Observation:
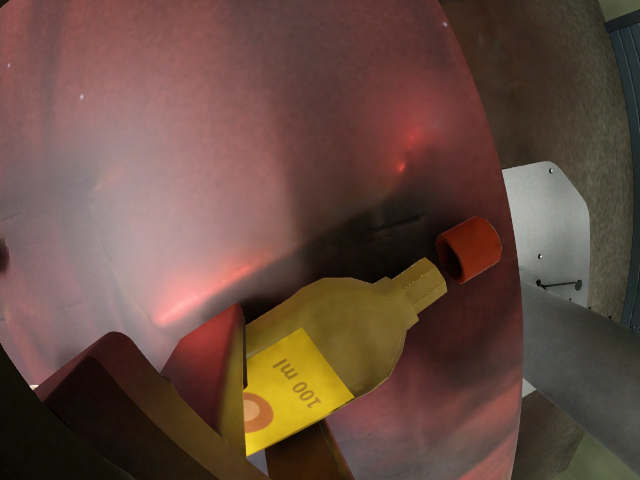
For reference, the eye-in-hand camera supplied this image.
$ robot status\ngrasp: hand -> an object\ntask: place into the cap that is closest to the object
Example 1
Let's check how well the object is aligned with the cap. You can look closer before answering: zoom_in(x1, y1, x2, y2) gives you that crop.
zoom_in(320, 180, 560, 420)
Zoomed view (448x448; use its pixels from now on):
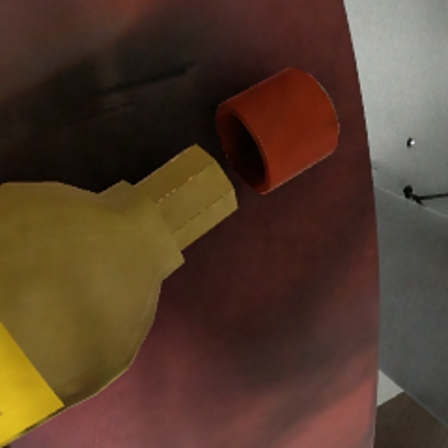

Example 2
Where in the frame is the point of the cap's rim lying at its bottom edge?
(260, 188)

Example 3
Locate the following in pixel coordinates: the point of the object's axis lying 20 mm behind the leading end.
(129, 237)

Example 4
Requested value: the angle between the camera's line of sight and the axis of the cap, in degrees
68

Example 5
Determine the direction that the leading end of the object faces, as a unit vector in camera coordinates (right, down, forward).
[0.84, -0.54, 0.08]

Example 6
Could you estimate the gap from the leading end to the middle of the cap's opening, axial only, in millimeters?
8.7

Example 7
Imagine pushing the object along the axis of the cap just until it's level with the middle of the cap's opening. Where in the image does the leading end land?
(248, 157)

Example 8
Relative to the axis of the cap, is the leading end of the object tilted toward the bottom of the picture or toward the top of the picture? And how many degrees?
8 degrees up

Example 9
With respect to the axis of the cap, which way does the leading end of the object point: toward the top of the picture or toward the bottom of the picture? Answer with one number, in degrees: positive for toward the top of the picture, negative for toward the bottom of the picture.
+8

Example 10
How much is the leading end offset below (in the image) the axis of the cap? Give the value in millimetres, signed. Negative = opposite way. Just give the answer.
+2.0

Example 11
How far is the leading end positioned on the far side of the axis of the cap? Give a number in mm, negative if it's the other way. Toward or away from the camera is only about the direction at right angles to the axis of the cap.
-2.0

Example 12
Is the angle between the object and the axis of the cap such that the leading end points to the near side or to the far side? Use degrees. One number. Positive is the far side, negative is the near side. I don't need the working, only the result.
+1
